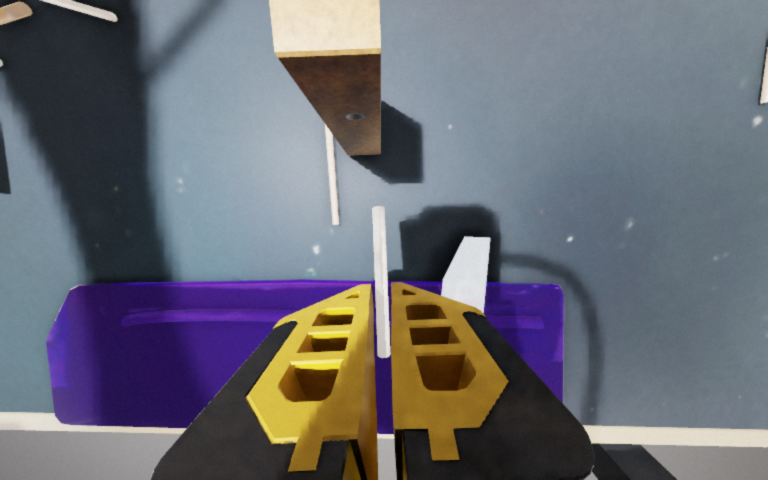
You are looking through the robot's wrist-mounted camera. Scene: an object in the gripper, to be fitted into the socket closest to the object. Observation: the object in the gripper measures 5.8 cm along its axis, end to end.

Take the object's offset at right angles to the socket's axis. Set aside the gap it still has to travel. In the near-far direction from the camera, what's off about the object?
It's too far from the camera.

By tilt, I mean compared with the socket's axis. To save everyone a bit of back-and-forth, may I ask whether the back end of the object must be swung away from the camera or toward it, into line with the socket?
Away

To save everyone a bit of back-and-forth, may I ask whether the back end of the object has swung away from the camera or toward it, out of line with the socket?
Toward

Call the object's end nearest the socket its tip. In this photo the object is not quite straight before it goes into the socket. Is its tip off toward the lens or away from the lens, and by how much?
Away from the lens, 13°

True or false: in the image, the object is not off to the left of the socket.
True

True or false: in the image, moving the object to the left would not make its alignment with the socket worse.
True
